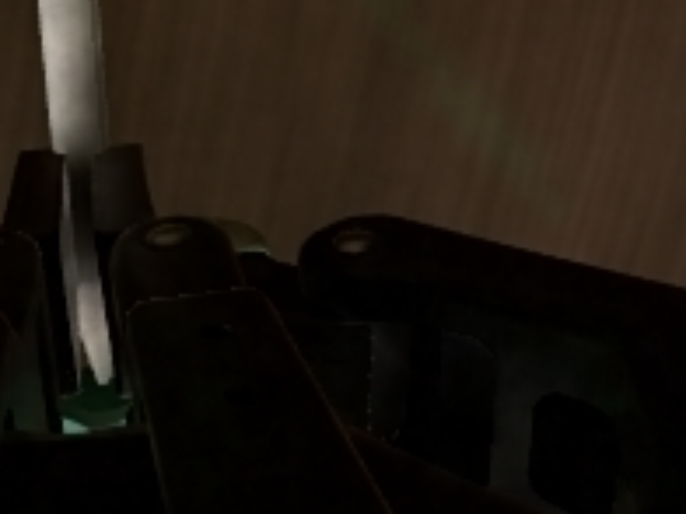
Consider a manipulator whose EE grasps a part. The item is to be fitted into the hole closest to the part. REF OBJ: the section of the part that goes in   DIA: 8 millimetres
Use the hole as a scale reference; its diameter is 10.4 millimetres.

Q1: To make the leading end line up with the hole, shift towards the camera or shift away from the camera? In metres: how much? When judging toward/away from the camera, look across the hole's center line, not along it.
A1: Towards, 0.002 m
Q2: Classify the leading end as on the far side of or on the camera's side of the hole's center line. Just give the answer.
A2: Far side
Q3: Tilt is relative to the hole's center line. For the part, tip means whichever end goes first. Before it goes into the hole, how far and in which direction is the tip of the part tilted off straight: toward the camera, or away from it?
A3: 2° toward the camera
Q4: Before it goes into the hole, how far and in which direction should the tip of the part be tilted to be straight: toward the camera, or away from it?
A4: 2° away from the camera
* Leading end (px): (103, 380)
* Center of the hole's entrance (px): (101, 393)
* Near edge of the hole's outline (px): (103, 412)
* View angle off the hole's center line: 57°
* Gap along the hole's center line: 0.001 m
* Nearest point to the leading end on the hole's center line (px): (101, 387)
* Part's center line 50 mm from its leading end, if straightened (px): (77, 77)
